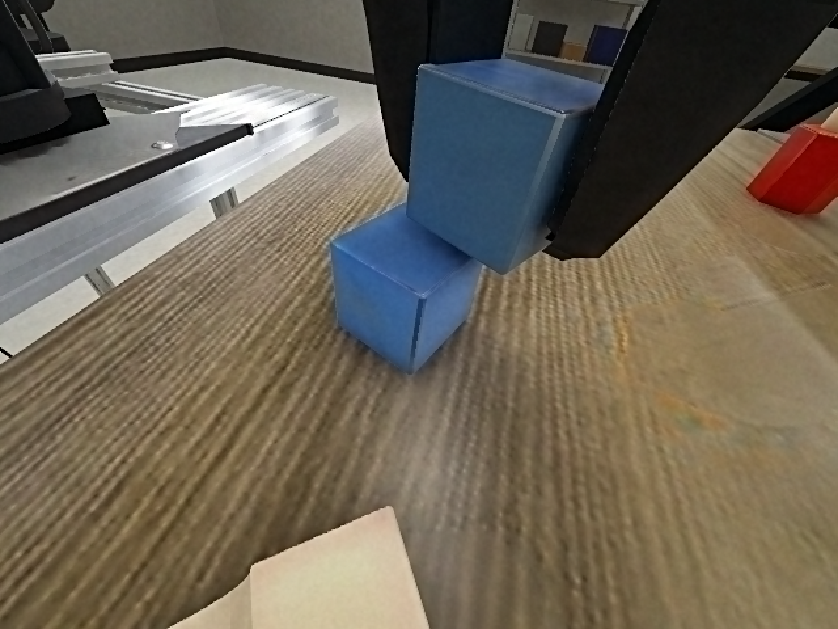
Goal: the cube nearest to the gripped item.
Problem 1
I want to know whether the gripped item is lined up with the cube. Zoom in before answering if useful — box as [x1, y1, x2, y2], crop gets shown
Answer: [160, 0, 640, 480]
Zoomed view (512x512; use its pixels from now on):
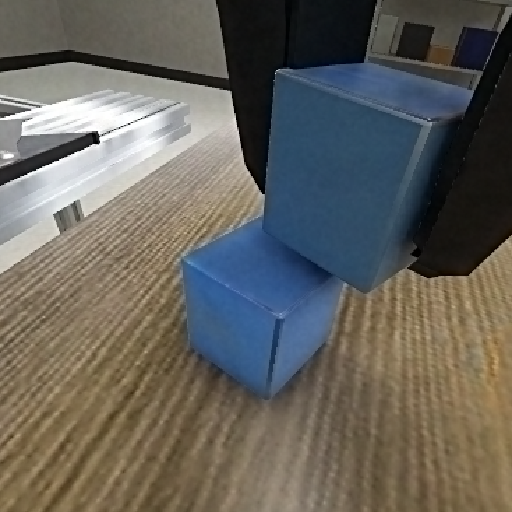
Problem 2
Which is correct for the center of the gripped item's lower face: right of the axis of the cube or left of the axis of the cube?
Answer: right
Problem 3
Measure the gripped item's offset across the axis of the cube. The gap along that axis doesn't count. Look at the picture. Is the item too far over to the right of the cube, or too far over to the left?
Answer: right
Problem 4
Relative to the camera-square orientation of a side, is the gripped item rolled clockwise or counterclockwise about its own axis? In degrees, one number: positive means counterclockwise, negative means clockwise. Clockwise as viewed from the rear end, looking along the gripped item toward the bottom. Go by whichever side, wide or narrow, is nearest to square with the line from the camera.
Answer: -27
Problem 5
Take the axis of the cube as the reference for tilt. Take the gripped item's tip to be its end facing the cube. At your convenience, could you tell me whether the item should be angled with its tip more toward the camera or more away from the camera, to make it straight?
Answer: Toward
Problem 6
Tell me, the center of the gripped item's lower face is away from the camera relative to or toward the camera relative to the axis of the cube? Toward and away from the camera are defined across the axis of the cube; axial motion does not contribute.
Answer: away
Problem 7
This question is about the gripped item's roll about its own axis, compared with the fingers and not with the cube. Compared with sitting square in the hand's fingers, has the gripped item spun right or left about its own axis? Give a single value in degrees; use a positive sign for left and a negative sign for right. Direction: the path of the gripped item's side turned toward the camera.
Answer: 5
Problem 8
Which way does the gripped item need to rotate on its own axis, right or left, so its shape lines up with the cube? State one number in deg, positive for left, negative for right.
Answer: -7
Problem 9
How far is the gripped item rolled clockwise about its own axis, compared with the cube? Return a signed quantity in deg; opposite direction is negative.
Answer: 7
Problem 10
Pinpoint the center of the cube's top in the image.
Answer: (269, 256)
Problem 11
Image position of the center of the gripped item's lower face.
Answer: (349, 239)
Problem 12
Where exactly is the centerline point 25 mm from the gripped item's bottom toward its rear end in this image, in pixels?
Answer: (387, 115)
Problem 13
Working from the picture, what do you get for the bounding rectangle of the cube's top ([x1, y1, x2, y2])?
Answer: [174, 213, 354, 318]
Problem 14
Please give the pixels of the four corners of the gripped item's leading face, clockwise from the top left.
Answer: (259, 230), (336, 198), (435, 247), (368, 298)
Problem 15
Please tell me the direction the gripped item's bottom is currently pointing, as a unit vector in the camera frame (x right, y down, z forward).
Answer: [-0.11, 0.68, 0.73]
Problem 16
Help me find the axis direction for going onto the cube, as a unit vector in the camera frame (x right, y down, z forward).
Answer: [-0.11, 0.70, 0.70]
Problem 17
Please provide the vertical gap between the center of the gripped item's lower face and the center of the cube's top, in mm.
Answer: 5.1 mm
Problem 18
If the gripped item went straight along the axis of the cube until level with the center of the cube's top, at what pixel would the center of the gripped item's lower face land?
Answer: (344, 258)
